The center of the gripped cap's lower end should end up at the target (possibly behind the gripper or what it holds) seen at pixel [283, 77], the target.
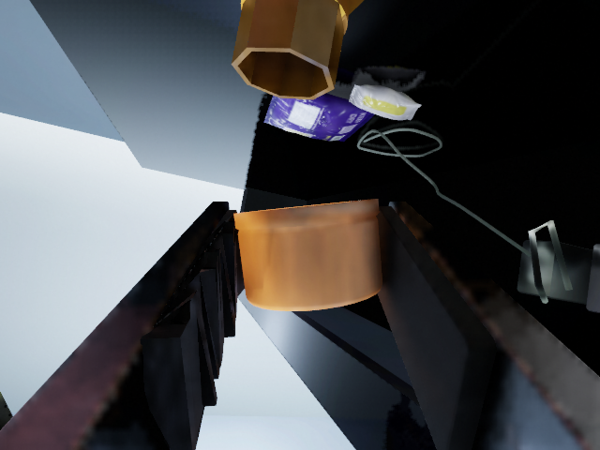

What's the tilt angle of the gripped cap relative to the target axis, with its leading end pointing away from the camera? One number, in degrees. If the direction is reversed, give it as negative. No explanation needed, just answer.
-6

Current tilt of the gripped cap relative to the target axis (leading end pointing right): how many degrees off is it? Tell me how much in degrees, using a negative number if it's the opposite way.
-16

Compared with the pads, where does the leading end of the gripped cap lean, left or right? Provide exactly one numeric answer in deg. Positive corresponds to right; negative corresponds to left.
-6

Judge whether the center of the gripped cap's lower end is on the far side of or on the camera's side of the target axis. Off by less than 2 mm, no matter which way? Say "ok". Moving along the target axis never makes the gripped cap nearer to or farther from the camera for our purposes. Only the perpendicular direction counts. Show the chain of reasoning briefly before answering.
Leading end at x=305, y=206, target at x=283, y=77
Gap along the axis ≈ 31.4 mm
Pushed straight on, it lands at x=329, y=68
Its miss has a component of 17.9 px towards the camera
Scale that way ≈ 2.08 px/mm
Offset = 17.9 / 2.08 = 8.6 mm
Answer: camera's side

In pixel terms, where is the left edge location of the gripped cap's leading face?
x=233, y=213

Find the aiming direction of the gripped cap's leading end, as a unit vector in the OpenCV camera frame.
[-0.10, -0.99, -0.06]

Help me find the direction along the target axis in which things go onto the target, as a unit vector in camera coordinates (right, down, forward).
[0.17, -0.98, 0.06]

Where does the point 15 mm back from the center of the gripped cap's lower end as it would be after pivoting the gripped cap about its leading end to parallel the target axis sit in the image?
x=293, y=274
